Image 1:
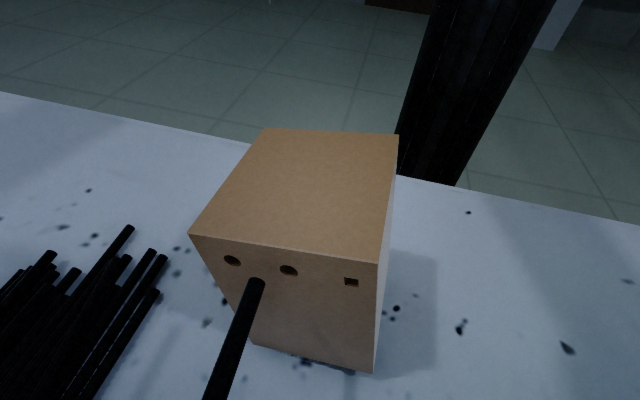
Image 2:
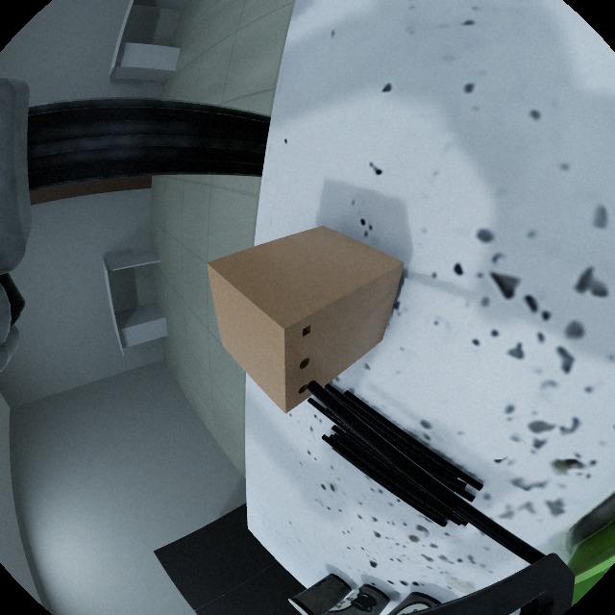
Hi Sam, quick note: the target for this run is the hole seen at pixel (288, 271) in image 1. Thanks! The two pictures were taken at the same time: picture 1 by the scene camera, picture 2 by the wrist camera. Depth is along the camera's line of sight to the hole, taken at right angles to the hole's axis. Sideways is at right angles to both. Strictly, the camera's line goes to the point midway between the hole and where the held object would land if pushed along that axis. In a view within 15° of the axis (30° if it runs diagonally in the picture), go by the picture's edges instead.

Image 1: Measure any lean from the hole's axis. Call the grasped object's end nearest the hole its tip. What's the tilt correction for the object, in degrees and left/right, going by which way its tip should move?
5° right
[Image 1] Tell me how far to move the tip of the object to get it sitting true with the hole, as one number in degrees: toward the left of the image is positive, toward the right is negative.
-5°
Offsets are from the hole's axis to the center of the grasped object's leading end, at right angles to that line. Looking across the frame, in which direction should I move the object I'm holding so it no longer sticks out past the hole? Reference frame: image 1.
To the right.
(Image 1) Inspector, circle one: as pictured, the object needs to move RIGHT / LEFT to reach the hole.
Right
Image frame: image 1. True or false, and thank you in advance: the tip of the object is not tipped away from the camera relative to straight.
False
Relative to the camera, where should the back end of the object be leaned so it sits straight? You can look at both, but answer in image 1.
Away from the camera
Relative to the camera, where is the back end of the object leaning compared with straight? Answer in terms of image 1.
Toward the camera
